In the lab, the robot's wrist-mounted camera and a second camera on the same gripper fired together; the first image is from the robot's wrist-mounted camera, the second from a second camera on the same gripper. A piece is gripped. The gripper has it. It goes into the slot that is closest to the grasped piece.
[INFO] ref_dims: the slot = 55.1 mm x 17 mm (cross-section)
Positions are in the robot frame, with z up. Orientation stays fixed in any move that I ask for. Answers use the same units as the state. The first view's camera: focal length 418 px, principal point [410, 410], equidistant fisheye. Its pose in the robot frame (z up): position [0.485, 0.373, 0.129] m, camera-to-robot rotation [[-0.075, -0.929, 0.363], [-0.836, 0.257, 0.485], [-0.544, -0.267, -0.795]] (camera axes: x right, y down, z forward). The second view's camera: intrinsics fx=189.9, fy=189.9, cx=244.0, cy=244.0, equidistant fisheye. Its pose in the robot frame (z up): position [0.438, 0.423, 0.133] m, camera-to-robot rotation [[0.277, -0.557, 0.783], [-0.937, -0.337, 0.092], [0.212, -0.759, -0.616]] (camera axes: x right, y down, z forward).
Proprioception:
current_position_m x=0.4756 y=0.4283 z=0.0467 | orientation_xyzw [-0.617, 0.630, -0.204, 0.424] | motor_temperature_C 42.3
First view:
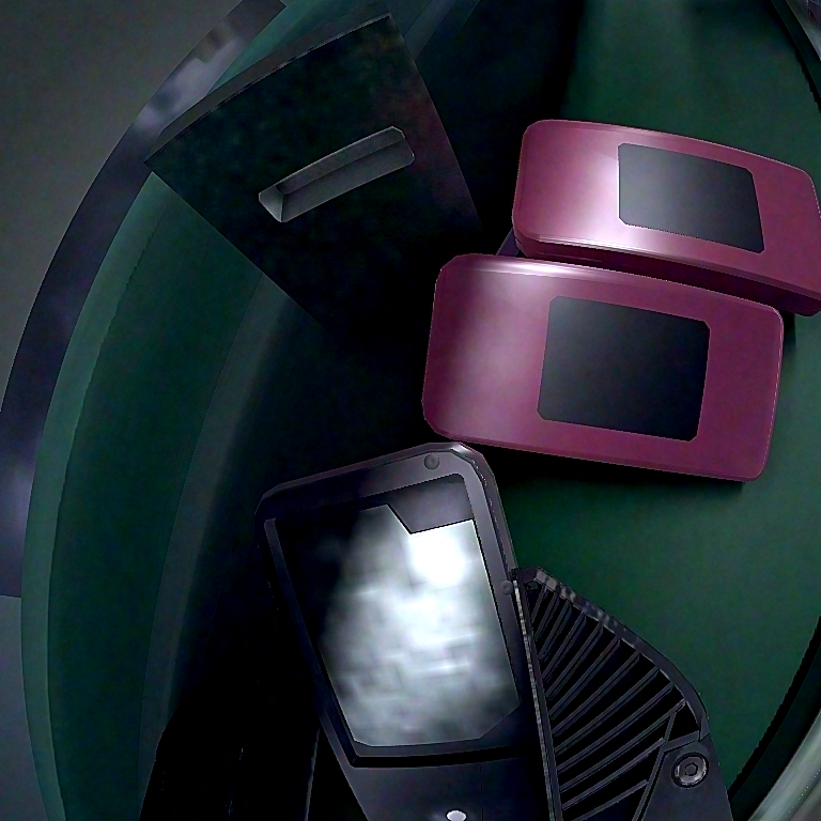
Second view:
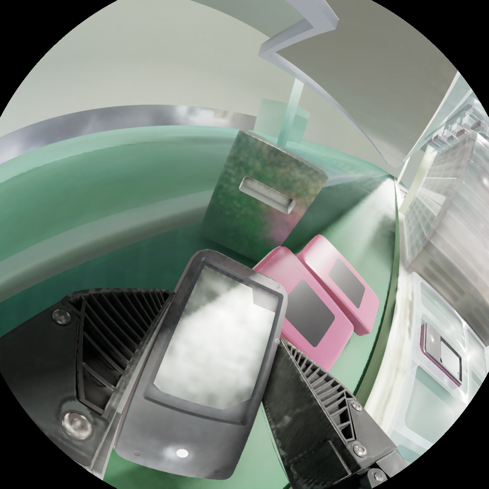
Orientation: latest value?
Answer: [-0.617, 0.630, -0.204, 0.424]
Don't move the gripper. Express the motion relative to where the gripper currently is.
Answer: x=0.0000 y=0.0000 z=0.0000
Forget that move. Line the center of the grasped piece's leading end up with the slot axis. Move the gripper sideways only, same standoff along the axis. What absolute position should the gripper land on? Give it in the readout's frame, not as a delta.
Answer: x=0.4758 y=0.4259 z=0.0503
